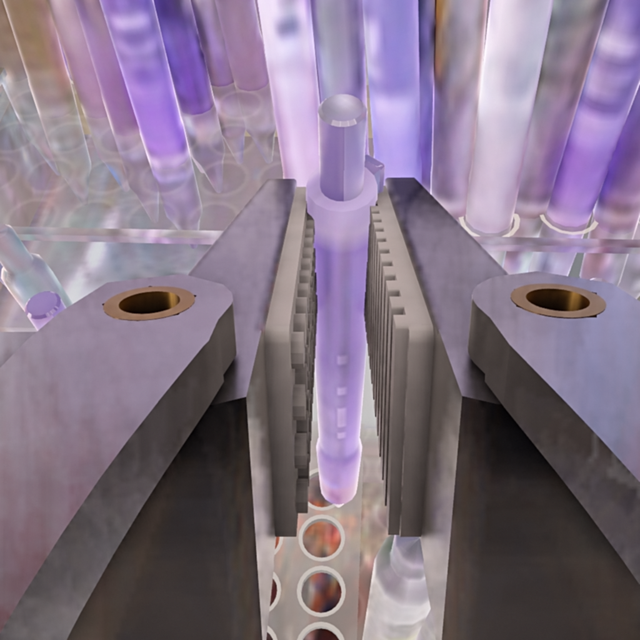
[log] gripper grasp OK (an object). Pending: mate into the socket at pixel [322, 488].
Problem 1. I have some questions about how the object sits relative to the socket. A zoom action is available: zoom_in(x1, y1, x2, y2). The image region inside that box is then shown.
zoom_in(280, 450, 400, 570)
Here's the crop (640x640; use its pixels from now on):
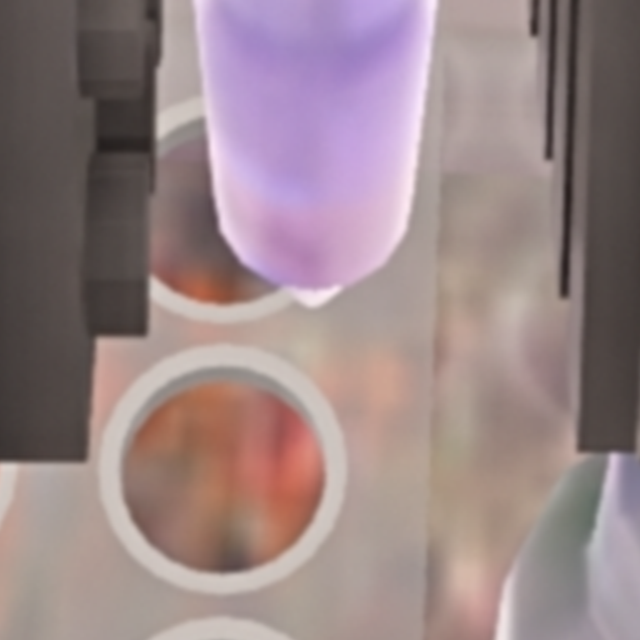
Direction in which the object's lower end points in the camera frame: [0.02, 0.56, 0.83]

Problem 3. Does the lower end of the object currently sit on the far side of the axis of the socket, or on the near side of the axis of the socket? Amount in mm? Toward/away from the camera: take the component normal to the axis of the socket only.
Near side, 6 mm

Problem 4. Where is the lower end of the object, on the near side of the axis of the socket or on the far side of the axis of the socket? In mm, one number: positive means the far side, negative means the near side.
-6

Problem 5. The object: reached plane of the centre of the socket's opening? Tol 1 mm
Yes
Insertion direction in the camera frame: [0.03, 0.58, 0.81]
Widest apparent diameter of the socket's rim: 200 px
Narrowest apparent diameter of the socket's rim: 190 px

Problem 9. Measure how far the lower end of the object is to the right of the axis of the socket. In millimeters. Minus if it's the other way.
5
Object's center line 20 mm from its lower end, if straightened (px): (309, 159)

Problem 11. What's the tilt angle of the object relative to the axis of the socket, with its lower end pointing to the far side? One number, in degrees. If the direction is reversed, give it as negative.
1.4

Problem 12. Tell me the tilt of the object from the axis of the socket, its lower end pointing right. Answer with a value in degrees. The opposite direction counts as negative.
-0.6

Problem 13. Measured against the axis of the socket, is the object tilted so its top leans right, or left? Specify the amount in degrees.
Right, 0.6 degrees
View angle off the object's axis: 18.5 degrees
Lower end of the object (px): (312, 294)
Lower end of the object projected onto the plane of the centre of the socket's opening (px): (312, 299)
